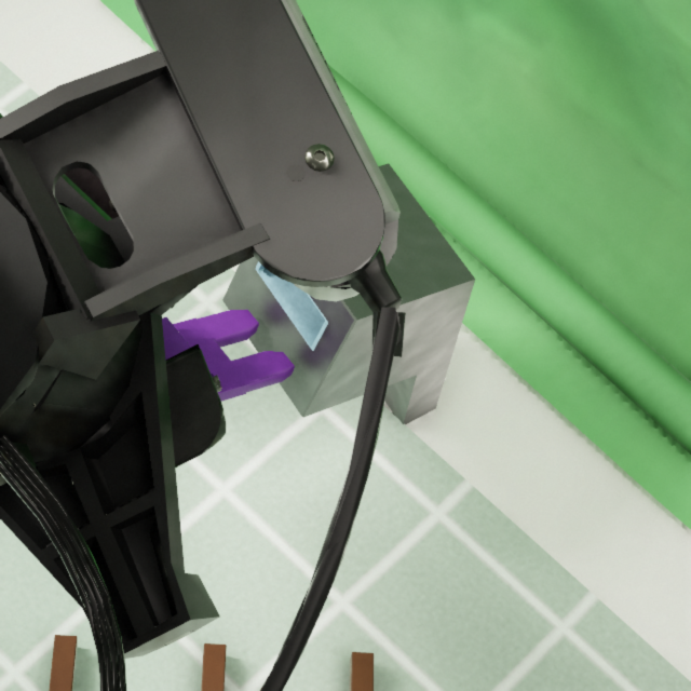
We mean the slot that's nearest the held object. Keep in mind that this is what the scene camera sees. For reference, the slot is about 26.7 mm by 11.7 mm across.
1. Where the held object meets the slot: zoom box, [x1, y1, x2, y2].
[100, 210, 440, 550]
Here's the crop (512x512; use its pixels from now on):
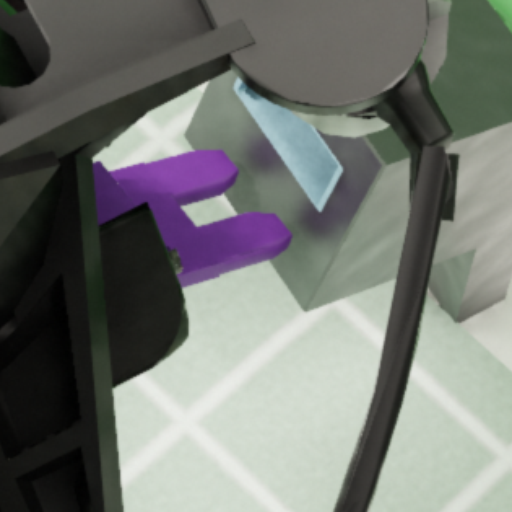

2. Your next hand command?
Tilt the held object's back end 2 degrees down in the image and 3 degrees away from the camera, pivoting on its leading end. Turn it 8 degrees clockwise, as seen from its back end. Move the held object 9.8 mm up in the image and 13.5 mm towards the camera. Then push it straight in.

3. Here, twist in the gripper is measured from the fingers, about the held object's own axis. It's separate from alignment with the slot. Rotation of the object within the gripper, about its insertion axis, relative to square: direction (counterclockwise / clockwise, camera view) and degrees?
counterclockwise, 21°

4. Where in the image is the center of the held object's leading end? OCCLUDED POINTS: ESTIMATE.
(255, 197)

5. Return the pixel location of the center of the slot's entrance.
(287, 127)

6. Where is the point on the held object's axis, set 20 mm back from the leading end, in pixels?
(165, 223)

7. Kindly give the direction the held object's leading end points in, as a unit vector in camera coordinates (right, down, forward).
[0.76, -0.23, 0.61]

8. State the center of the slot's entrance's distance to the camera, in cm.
52.5 cm

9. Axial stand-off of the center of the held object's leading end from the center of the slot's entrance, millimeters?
2.1 mm

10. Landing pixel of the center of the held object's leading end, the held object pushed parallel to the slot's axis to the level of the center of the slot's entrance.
(265, 194)

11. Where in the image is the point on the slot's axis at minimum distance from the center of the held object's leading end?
(277, 131)
